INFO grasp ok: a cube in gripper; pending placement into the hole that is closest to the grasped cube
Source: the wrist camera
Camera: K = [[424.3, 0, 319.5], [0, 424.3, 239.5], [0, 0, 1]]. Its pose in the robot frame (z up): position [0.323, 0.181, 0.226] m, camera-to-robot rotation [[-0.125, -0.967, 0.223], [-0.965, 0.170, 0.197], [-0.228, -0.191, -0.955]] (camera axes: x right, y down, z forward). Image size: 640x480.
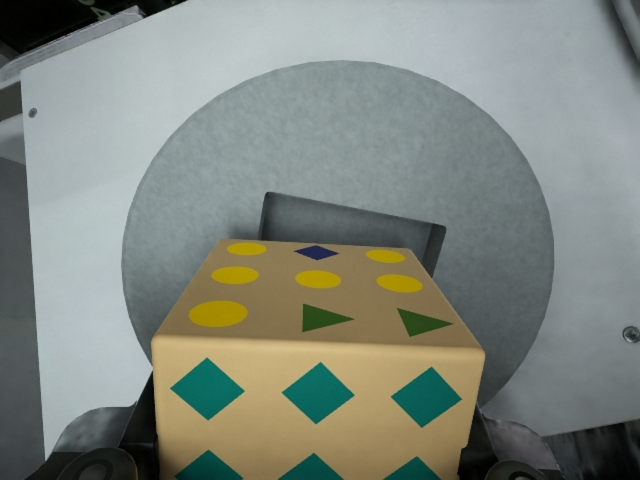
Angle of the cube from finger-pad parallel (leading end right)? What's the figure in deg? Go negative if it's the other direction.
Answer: 0
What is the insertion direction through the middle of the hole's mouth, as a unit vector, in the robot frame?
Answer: [0.51, 0.14, -0.85]
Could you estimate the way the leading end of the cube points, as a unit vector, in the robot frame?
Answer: [0.50, 0.16, -0.85]
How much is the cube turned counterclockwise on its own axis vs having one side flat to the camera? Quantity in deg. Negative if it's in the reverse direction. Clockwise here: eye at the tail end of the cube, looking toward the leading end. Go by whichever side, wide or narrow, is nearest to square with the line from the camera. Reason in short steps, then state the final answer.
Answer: Across its leading end, its midline runs from x=219, y=324 to x=399, y=332
Square to the camera, that would run from x=219, y=329 to x=400, y=327
So it's rolled about 4° clockwise
Answer: -4
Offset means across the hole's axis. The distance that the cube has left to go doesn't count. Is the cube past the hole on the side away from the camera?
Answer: Yes
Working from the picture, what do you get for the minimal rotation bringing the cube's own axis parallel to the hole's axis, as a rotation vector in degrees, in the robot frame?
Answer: [-1, -1, -1]
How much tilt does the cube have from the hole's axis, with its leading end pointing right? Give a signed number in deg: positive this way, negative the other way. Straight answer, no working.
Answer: -1
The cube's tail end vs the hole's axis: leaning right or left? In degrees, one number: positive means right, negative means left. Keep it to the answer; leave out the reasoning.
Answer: +1
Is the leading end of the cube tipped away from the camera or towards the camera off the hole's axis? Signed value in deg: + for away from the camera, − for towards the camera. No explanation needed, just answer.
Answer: +1
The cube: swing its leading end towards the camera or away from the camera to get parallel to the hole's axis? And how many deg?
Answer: 1° towards
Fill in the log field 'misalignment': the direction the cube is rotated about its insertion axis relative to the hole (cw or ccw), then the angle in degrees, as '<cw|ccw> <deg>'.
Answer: ccw 8
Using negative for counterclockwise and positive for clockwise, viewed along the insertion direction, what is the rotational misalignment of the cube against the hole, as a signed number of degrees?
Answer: -8°
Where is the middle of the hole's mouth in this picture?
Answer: x=338, y=292
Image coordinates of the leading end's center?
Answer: x=310, y=328
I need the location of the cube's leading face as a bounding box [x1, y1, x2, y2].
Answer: [218, 236, 411, 407]
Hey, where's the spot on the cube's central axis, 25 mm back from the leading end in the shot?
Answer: x=310, y=375
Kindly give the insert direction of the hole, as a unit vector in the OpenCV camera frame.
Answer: [-0.01, -0.31, 0.95]
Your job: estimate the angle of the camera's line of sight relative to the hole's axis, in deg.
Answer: 25
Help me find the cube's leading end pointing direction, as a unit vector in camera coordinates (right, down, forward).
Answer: [-0.03, -0.30, 0.95]
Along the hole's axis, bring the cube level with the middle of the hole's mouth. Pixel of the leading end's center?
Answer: x=310, y=308
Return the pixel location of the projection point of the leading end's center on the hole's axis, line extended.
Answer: x=340, y=311
